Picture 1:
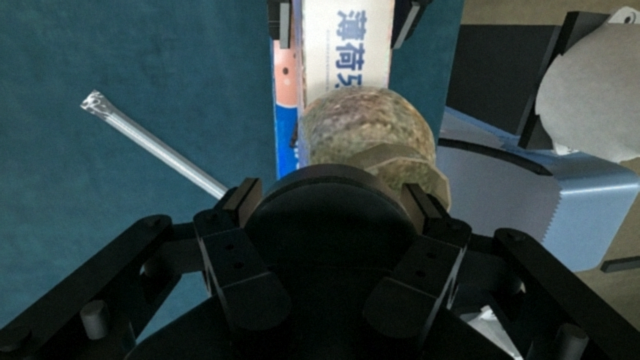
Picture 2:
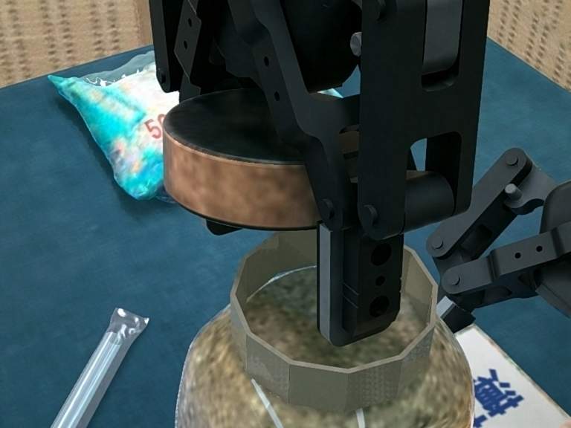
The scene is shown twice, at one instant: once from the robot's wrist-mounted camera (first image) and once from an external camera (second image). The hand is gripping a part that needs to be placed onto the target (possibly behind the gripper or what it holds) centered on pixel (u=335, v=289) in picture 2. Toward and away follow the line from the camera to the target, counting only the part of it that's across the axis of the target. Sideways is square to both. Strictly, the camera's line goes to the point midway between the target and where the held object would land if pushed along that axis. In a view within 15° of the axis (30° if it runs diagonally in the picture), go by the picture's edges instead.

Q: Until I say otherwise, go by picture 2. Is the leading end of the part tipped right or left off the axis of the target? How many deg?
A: left, 0.8°

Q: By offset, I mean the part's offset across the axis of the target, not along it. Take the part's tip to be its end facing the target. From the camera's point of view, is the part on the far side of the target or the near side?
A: The far side

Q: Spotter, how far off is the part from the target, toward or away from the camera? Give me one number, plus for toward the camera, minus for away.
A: -28.8 mm

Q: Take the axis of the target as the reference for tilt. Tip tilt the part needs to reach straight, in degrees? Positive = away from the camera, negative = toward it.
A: +16.3°

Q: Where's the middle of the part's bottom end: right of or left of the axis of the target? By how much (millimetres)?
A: left, 18.8 mm

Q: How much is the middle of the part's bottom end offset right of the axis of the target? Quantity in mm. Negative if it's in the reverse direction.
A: -18.8
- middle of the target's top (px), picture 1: x=394, y=213
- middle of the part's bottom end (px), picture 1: x=329, y=238
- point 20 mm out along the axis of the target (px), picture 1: x=413, y=239
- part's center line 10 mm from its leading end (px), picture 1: x=329, y=251
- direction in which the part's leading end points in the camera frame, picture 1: [0.04, -0.30, 0.95]
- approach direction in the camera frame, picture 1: [-0.19, -0.45, 0.87]
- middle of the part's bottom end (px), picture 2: x=274, y=184
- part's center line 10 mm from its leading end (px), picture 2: x=275, y=153
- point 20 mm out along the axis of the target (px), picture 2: x=339, y=237
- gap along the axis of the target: 13.7 mm
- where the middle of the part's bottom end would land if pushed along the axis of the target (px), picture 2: x=274, y=219
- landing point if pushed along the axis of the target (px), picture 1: x=323, y=220
